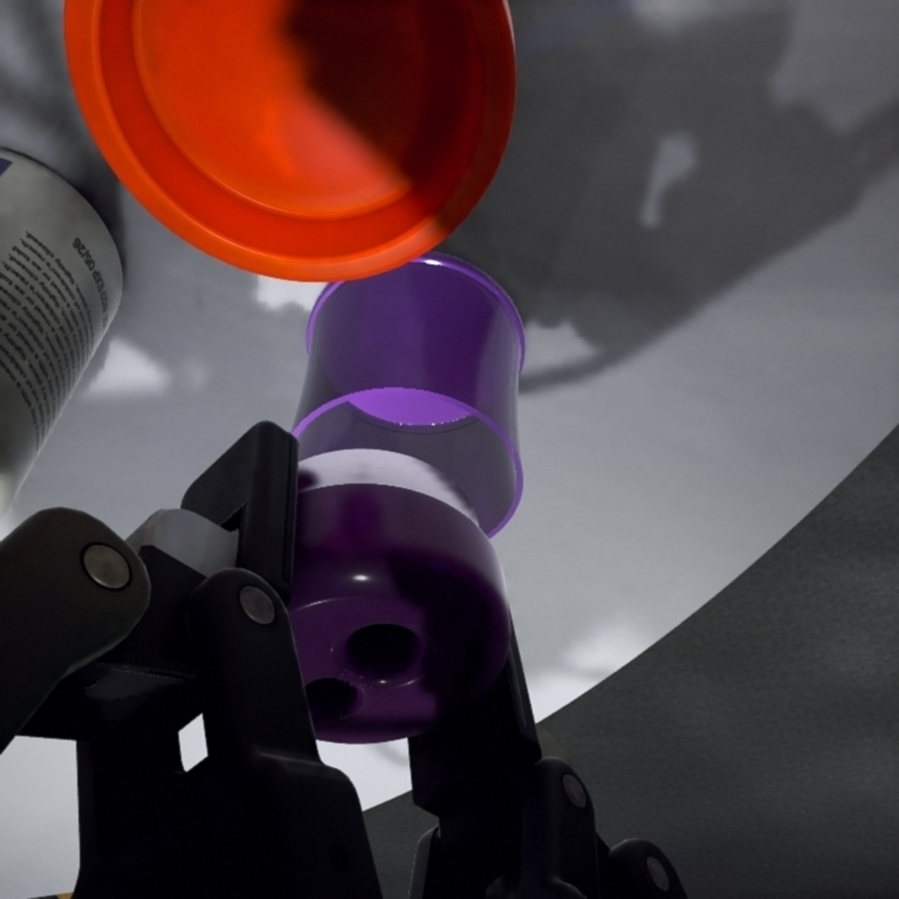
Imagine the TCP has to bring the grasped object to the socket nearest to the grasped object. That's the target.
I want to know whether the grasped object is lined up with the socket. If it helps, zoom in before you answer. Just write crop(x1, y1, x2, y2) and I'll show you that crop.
crop(70, 320, 550, 800)
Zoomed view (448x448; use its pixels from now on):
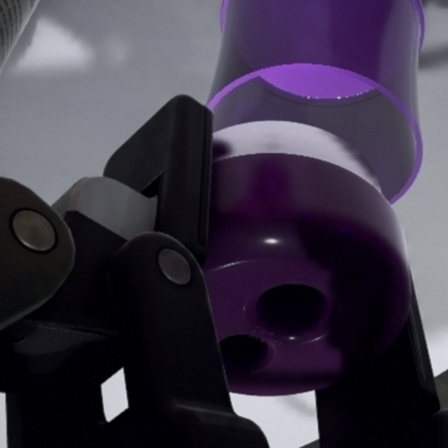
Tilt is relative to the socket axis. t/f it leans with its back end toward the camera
true
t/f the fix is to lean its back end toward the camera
false
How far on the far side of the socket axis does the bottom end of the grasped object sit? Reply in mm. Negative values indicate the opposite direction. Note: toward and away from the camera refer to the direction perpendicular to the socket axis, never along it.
2.4
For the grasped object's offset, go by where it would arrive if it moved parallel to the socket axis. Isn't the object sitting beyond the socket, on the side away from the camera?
Yes
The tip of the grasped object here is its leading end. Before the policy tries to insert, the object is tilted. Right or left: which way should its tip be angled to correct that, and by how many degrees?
Right, 4.7 degrees
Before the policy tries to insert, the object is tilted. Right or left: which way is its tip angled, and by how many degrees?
Left, 4.7 degrees
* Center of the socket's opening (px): (309, 152)
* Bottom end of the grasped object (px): (273, 206)
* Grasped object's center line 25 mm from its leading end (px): (271, 315)
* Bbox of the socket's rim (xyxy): [203, 70, 415, 221]
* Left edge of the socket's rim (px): (202, 139)
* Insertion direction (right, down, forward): [0.03, -0.67, 0.74]
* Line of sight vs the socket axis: 44.7 degrees
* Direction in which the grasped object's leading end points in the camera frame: [-0.06, -0.61, 0.79]
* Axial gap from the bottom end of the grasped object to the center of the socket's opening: 12.7 mm
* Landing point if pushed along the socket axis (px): (280, 157)
